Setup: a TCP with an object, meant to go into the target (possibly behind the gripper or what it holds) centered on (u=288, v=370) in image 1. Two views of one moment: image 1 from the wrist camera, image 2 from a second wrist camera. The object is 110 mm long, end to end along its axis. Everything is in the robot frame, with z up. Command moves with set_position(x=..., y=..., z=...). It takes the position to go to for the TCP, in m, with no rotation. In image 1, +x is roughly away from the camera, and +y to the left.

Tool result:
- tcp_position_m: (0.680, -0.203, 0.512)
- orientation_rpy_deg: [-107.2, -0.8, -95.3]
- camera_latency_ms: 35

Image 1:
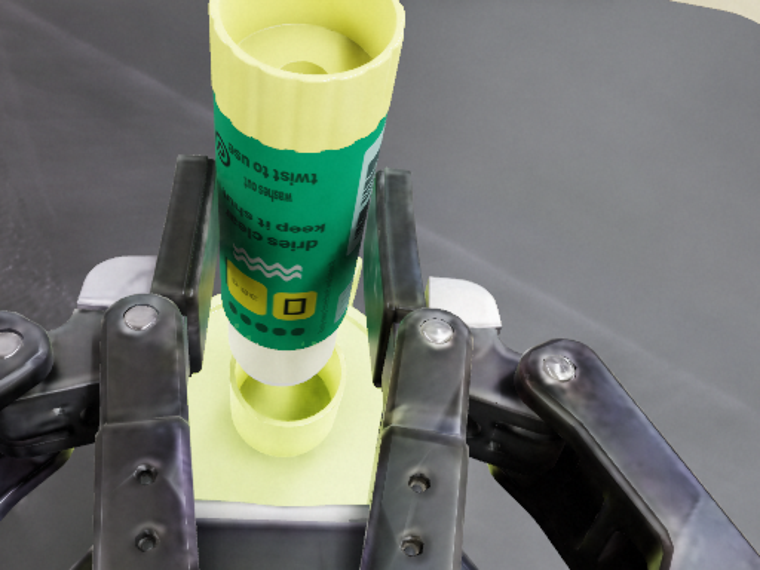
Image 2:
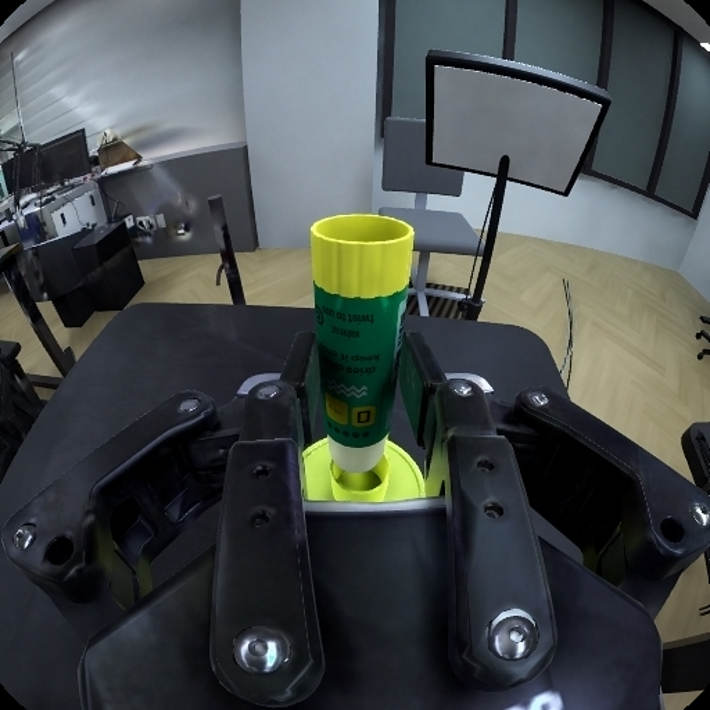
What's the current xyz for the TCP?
(0.680, -0.203, 0.512)
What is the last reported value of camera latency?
35 ms
